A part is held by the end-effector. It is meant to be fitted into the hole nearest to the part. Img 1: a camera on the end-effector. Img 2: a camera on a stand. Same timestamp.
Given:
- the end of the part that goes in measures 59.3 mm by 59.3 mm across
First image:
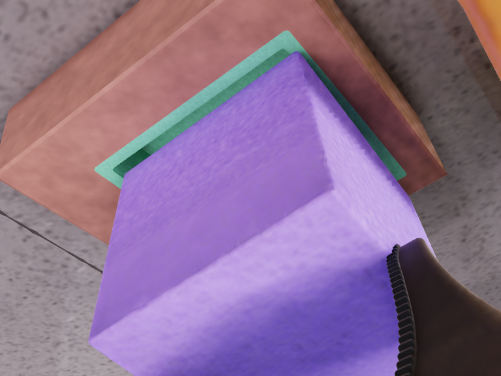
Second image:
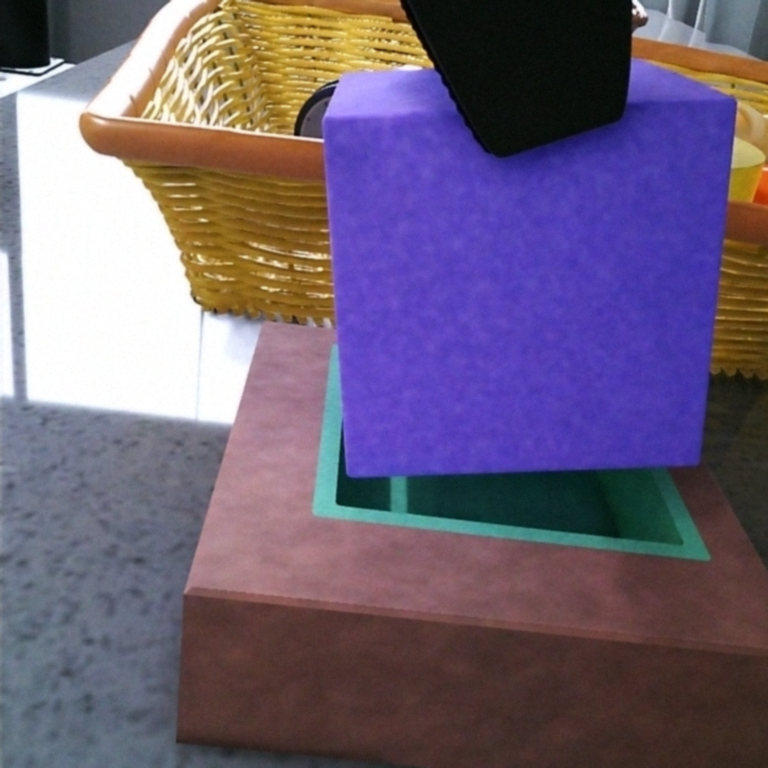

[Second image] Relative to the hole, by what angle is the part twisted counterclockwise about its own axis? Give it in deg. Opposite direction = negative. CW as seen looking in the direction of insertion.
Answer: -0.6
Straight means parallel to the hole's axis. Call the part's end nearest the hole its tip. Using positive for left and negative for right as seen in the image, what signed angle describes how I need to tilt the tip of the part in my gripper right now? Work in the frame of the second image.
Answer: 10.9°
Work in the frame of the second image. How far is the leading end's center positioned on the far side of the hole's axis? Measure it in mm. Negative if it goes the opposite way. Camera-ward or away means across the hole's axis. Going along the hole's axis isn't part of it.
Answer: 2.9
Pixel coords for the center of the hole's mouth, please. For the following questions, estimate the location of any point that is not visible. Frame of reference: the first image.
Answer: (258, 172)
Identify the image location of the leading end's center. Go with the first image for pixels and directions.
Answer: (271, 186)
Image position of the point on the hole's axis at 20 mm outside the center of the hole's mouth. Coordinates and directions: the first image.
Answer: (267, 223)
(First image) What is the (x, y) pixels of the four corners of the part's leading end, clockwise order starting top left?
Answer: (122, 173), (296, 47), (411, 197), (251, 290)
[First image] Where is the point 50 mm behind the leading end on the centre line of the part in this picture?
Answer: (288, 318)
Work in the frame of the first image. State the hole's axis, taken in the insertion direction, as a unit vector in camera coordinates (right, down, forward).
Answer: [-0.12, -0.71, 0.69]
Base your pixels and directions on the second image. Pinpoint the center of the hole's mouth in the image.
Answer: (494, 436)
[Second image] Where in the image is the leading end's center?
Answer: (504, 399)
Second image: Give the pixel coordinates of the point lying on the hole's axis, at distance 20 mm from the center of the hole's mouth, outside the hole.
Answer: (514, 344)
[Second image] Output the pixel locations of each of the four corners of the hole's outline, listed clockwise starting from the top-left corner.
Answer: (347, 352), (611, 385), (685, 545), (334, 505)
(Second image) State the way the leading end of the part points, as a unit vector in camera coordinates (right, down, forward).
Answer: [0.05, 0.91, 0.41]
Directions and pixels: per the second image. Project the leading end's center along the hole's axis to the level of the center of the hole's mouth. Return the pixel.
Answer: (497, 429)
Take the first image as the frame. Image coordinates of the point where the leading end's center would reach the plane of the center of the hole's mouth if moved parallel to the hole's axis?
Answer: (267, 169)
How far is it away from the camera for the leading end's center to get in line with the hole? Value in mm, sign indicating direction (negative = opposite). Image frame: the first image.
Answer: 0.4
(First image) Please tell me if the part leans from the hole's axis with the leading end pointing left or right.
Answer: right
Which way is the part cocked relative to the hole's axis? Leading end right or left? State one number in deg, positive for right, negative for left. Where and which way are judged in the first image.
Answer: 2.4
